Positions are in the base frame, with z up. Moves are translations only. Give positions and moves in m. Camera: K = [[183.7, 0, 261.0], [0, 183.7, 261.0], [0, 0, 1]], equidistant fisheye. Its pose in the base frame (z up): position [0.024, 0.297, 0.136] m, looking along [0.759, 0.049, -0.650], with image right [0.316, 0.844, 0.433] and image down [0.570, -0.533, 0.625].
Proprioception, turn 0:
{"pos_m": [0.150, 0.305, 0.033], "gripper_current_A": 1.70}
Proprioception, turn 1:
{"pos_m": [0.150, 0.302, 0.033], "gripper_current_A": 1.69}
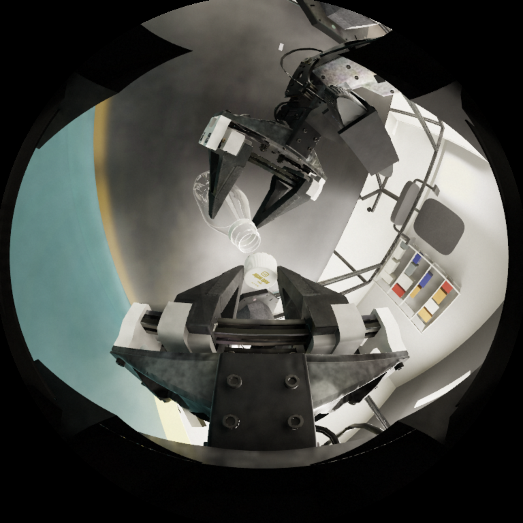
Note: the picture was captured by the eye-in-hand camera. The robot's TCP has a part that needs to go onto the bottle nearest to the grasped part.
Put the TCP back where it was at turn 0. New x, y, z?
[0.150, 0.305, 0.033]
